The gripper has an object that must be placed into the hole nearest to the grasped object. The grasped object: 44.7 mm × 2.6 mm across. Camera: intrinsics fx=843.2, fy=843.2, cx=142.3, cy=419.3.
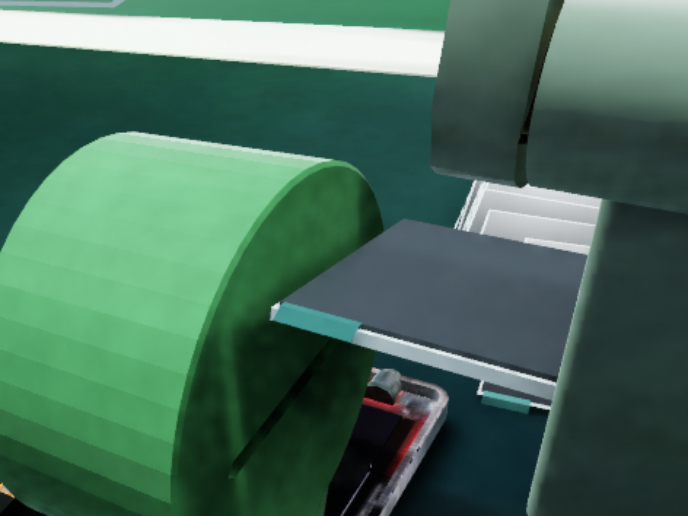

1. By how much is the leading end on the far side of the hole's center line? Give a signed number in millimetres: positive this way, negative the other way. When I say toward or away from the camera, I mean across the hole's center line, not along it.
-12.5

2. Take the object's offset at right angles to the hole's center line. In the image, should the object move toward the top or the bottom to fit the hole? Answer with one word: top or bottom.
bottom

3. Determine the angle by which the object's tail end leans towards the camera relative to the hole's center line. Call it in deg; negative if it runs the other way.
0

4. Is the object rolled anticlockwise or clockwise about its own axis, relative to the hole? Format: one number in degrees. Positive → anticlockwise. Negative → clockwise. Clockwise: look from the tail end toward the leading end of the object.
-14
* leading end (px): (338, 264)
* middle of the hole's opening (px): (297, 387)
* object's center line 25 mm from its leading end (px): (512, 303)
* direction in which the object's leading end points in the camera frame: [-0.80, -0.30, 0.51]
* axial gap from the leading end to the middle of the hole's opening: 5.9 mm
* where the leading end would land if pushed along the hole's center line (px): (302, 256)
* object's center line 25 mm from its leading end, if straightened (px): (513, 300)
